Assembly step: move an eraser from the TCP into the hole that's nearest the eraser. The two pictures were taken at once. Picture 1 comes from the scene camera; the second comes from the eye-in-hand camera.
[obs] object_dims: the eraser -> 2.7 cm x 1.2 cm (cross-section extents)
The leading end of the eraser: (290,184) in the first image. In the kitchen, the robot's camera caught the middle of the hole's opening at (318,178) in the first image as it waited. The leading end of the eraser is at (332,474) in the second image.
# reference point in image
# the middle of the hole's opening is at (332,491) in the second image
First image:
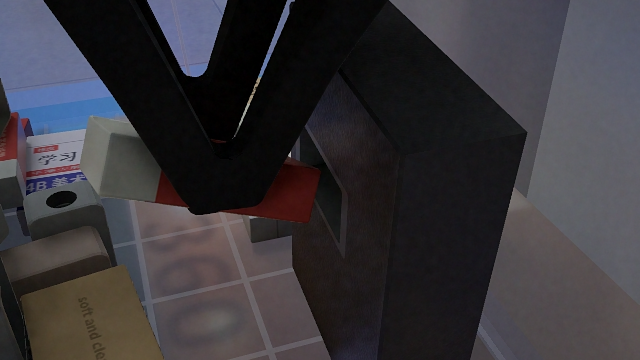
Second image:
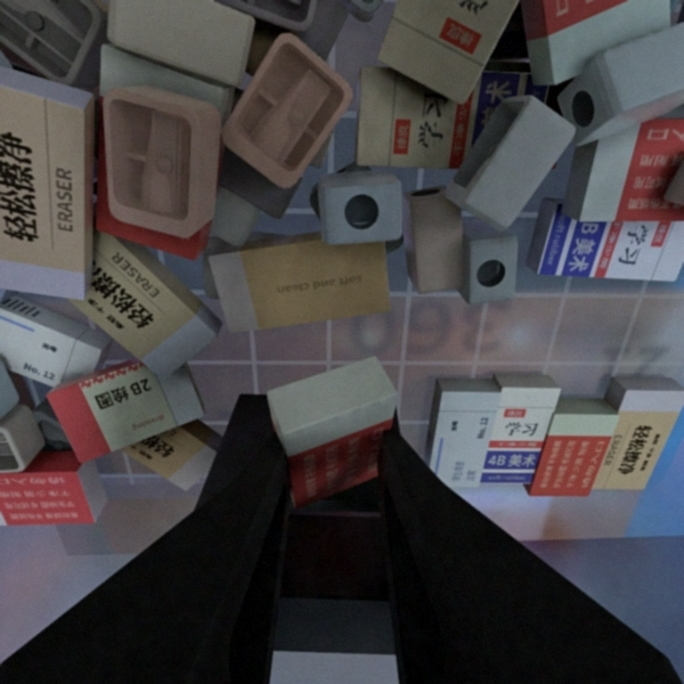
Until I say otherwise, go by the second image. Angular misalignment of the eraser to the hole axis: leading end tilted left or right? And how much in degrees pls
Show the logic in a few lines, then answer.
Leading end at (332,474)
30 mm back along its center line: (332,423)
If it were straight, that would be at (334,388)
The difference has a component of 0.9 px left
At about 3.93 px/mm, that's 0.9 / 3.93 = 0.2 mm
Its rear end leans asin(0.2 / 30) = 0° that way
Answer: 0 degrees
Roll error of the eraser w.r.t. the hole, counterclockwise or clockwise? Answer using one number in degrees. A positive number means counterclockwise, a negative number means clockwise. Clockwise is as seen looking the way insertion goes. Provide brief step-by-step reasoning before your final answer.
Across its leading end, its midline runs from (288,491) to (373,457)
Matched to the hole, that would run from (286,472) to (377,475)
So it's rolled about 24° counterclockwise
Answer: +24
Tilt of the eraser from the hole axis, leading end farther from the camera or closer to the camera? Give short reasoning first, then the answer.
If it were straight, the eraser would be seen about 47° from end-on
It's seen about 23° from end-on
Its rear end leans 47 - 23 = 24° closer to the camera, so its leading end points farther from the camera
Answer: Farther
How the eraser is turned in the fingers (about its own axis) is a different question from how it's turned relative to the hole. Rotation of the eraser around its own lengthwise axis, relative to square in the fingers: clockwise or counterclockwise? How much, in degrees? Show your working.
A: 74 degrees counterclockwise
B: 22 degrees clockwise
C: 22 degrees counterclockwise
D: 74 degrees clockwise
Across its leading end, its midline runs from (288,491) to (373,457)
Square in the fingers, that would run from (286,474) to (377,474)
So it's rolled about 22° counterclockwise
Answer: C
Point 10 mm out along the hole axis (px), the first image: (277,186)
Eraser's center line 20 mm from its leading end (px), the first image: (207,170)
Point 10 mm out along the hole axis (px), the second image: (333,465)
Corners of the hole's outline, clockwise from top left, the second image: (286,471), (380,474), (384,512), (279,509)
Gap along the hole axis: 7.0 mm
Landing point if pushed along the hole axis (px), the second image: (331,491)
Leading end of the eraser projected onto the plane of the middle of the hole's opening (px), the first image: (319,178)
